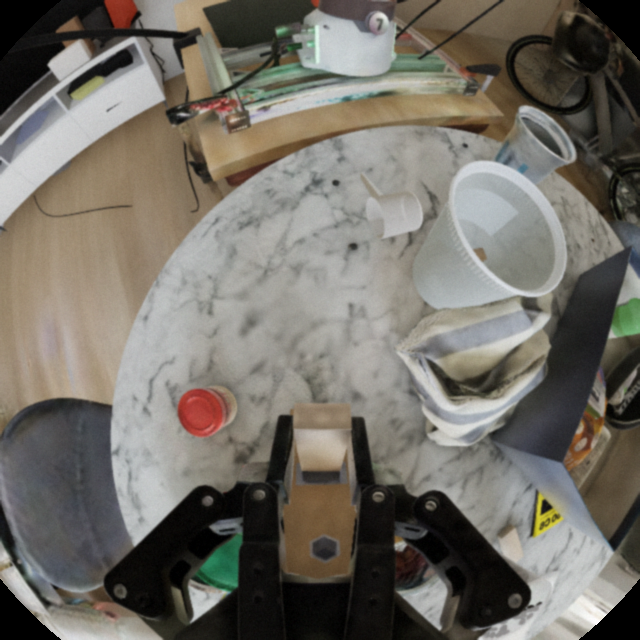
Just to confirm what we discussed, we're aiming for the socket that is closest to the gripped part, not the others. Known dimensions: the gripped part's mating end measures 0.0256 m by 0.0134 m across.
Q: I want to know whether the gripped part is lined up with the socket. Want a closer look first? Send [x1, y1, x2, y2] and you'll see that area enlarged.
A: [250, 350, 440, 540]
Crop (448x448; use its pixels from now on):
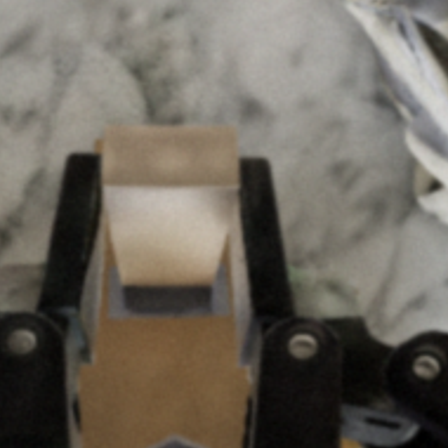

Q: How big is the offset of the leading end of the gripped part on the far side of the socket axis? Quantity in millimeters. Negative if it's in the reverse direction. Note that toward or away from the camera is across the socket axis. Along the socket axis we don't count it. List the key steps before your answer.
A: Leading end at [167, 264], socket at [168, 291]
Gap along the axis ≈ 10.0 mm
Pushed straight in, it lands at [167, 283]
Its miss has a component of 7.3 px further from the camera
Scale that way ≈ 2.67 px/mm
Offset = 7.3 / 2.67 = 2.7 mm
So: 2.7

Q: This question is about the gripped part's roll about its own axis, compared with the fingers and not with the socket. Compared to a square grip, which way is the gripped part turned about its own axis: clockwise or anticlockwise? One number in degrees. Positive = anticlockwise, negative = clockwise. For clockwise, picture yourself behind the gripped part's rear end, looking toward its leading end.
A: 1

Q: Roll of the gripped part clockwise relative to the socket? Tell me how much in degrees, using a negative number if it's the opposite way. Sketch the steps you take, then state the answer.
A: Across its leading end, its midline runs from [122, 263] to [212, 264]
Matched to the socket, that would run from [122, 265] to [212, 262]
So it's rolled about 2° clockwise
So: 2

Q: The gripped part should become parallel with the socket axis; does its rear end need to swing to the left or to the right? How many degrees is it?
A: Left, 1°

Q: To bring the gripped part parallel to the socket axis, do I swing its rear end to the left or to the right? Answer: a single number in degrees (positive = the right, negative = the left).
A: -1

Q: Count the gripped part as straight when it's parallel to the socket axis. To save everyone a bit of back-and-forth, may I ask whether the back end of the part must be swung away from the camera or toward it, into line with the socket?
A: Away

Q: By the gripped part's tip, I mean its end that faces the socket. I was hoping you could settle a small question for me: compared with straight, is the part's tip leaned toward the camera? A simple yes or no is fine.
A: No

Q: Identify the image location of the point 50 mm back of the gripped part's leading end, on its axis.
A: [168, 204]

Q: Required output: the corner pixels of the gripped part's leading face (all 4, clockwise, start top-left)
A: [123, 242], [211, 242], [212, 286], [121, 285]

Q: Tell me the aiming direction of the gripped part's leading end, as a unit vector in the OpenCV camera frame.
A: [0.00, 0.70, 0.71]

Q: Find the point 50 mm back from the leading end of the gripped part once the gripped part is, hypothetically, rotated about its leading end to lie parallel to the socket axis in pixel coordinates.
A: [165, 138]
